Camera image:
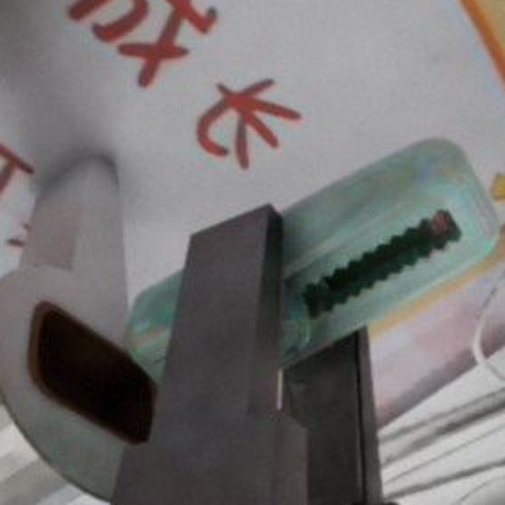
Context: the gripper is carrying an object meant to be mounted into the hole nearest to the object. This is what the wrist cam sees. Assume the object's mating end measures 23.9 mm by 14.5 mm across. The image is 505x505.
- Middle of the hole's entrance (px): (99, 377)
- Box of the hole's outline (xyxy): [37, 310, 153, 443]
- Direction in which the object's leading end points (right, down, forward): [-0.84, 0.45, 0.32]
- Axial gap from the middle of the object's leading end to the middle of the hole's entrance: 7.5 mm
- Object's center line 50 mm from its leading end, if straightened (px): (365, 220)
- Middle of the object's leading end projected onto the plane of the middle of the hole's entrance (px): (122, 380)
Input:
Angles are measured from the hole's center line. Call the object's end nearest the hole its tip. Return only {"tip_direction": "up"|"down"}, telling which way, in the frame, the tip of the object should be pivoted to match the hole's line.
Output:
{"tip_direction": "down"}
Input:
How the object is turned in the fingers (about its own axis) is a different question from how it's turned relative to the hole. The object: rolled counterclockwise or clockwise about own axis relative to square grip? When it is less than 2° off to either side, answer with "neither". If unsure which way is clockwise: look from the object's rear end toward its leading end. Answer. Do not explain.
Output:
Clockwise
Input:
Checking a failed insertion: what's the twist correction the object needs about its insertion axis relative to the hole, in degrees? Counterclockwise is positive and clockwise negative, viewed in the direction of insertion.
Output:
8°
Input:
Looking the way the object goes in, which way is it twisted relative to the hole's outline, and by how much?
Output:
Clockwise, 8°
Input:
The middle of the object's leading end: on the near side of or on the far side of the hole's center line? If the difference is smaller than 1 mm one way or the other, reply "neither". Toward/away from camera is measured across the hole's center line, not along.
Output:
Far side
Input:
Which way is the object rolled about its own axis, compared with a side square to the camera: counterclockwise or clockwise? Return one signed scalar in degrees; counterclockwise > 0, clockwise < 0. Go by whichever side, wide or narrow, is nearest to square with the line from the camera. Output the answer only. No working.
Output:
+33
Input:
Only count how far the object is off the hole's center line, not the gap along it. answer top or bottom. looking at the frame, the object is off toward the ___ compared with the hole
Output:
bottom
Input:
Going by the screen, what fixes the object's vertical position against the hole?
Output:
Bring it higher
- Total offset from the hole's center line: 6.8 mm
